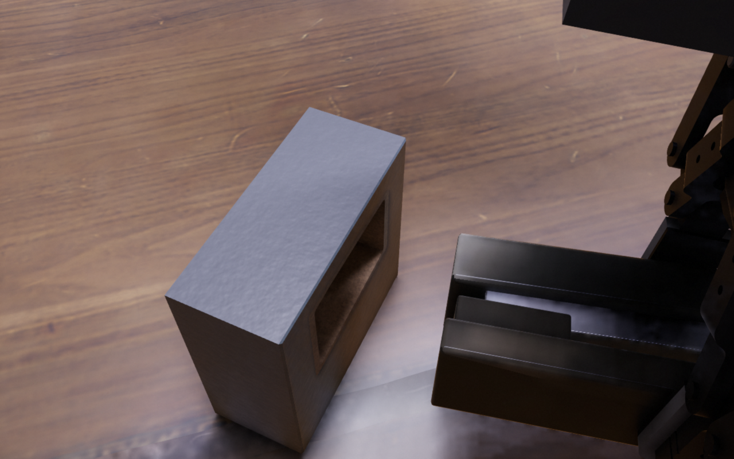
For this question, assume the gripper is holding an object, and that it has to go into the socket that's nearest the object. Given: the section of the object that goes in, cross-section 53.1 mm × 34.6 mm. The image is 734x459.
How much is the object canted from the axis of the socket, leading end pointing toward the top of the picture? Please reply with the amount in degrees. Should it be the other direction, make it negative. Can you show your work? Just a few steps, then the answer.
Leading end at (445, 314)
50 mm back along its center line: (592, 341)
If it were straight, that would be at (588, 370)
The difference has a component of 28.8 px toward the top of the picture
At about 3.02 px/mm, that's 28.8 / 3.02 = 9.5 mm
Its rear end leans asin(9.5 / 50) = 11° that way, so its leading end points toward the bottom of the picture
So: -11

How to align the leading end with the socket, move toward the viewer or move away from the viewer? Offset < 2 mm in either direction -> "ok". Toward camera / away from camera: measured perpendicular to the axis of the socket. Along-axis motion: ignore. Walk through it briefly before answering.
Leading end at (445, 314), socket at (353, 279)
Gap along the axis ≈ 35.5 mm
Pushed straight in, it lands at (352, 278)
Its miss has a component of 0.3 px toward the viewer
Scale that way ≈ 0.71 px/mm
Offset = 0.3 / 0.71 = 0.4 mm
So: ok

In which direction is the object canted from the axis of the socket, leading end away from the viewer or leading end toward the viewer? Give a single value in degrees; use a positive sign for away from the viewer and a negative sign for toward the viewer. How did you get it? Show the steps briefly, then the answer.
If it were straight, the object would be seen about 83° from end-on
It's seen about 90° from end-on
Its rear end leans 90 - 83 = 7° away from the viewer, so its leading end points toward the viewer
So: -7

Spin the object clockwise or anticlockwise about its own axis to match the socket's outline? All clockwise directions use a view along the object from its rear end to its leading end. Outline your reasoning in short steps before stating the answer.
Across its leading end, its midline runs from (434, 379) to (454, 258)
Matched to the socket, that would run from (433, 383) to (455, 254)
So it's rolled about 5° clockwise
So: Anticlockwise

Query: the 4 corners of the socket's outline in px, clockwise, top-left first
(385, 193), (383, 253), (320, 366), (314, 312)

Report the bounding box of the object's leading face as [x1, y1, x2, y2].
[429, 226, 459, 406]

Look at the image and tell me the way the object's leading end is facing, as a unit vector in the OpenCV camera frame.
[-0.98, -0.16, 0.13]

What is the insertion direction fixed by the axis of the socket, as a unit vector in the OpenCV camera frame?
[-0.91, -0.33, 0.26]

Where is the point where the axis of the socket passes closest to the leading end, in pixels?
(445, 315)

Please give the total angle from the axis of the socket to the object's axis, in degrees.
13

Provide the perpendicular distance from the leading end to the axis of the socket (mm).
0.5
